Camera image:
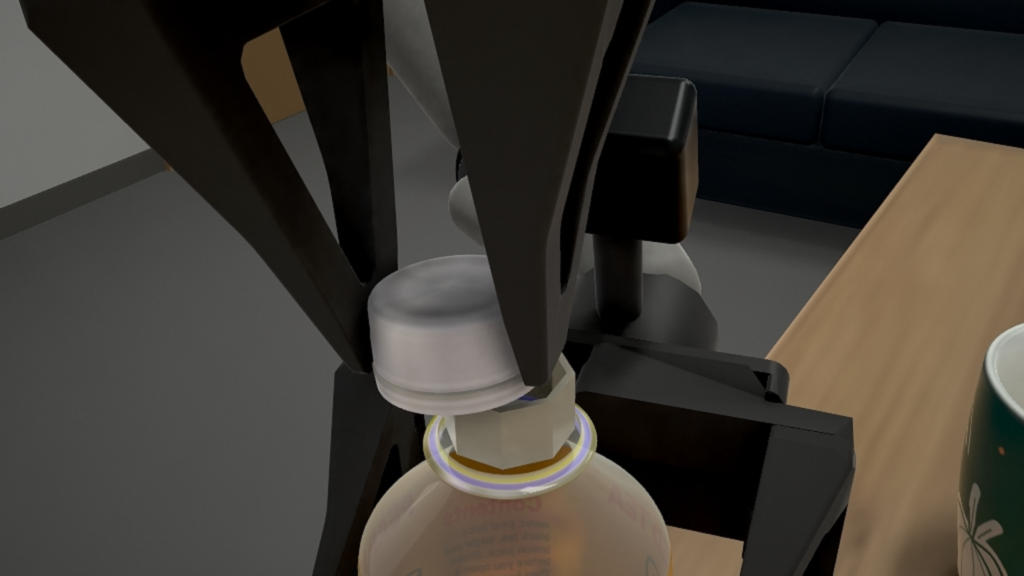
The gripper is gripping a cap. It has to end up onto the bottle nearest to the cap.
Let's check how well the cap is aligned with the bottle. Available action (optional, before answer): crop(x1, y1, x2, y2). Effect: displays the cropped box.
crop(270, 150, 600, 480)
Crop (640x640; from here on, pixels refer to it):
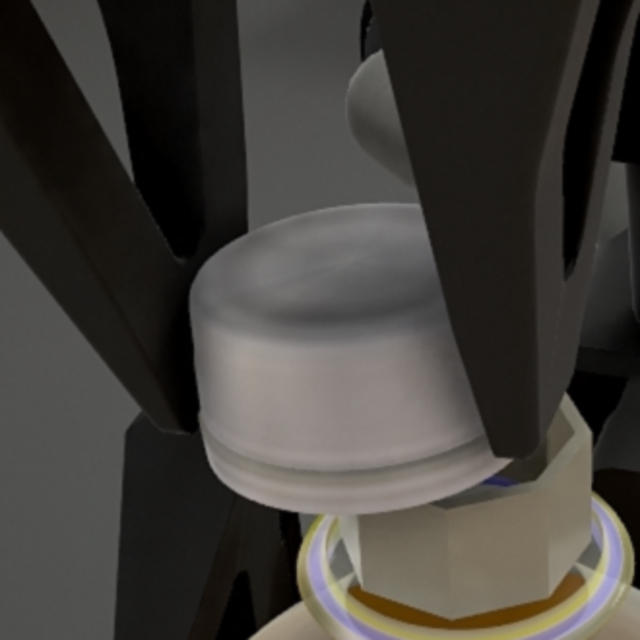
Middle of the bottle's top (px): [460, 428]
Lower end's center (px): [372, 424]
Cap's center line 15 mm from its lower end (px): [352, 273]
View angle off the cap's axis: 61 degrees
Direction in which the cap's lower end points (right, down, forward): [0.09, 0.90, 0.42]
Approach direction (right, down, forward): [0.03, 0.86, 0.50]
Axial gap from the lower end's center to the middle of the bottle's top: 2.7 mm
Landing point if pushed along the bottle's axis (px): [373, 449]
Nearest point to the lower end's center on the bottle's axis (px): [459, 404]

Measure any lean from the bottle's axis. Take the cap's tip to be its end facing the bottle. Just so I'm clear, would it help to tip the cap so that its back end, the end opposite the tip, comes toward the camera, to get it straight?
Yes

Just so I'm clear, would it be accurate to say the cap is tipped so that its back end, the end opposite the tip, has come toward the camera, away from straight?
No

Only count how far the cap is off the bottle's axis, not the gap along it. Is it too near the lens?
Yes

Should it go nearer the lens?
No

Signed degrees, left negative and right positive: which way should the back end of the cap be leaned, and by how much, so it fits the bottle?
+3°

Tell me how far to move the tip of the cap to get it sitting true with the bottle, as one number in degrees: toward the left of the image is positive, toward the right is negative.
3°
